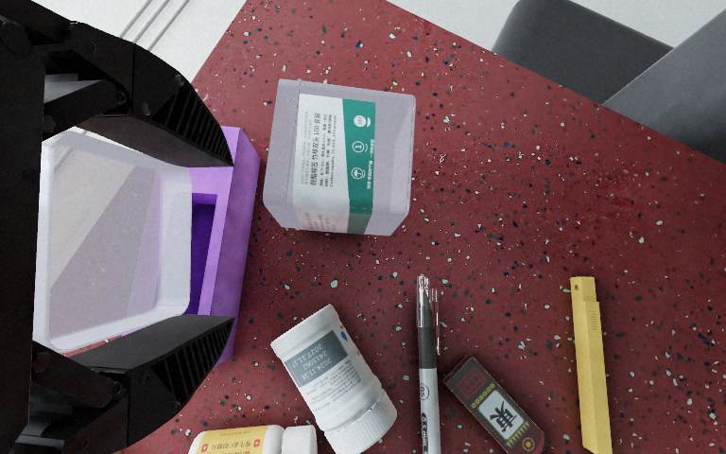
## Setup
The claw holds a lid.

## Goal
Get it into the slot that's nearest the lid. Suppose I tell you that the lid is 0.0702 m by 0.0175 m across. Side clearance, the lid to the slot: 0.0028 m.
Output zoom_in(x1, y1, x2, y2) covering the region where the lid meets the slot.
zoom_in(0, 60, 320, 380)
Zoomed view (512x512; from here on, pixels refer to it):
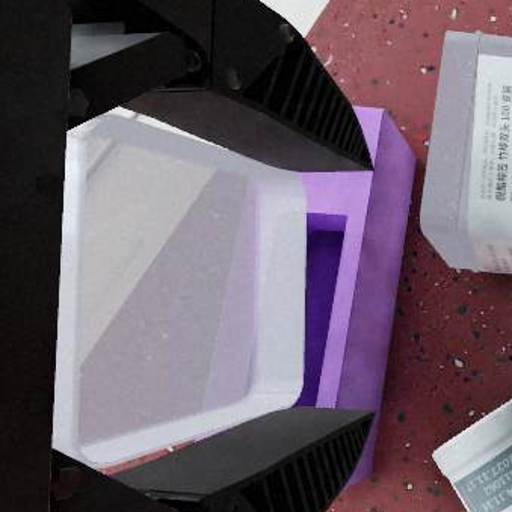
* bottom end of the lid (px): (279, 288)
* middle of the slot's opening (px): (293, 324)
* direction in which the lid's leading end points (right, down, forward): [0.13, 0.04, 0.99]
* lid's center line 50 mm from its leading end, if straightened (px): (177, 254)
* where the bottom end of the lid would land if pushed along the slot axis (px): (296, 294)
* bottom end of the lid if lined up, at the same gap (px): (276, 320)

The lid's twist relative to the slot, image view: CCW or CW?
CCW

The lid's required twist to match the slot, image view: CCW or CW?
CW

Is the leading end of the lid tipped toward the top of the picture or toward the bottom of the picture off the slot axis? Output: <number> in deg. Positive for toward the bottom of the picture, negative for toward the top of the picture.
-11

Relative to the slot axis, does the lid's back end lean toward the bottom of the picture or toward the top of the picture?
down

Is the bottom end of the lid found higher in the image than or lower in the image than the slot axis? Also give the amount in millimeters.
higher, 9.4 mm

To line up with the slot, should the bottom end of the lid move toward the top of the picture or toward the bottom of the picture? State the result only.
down

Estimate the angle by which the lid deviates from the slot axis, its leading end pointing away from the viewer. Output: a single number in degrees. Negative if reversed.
-6

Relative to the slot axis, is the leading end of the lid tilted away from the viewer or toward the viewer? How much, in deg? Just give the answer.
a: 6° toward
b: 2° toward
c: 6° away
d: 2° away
a
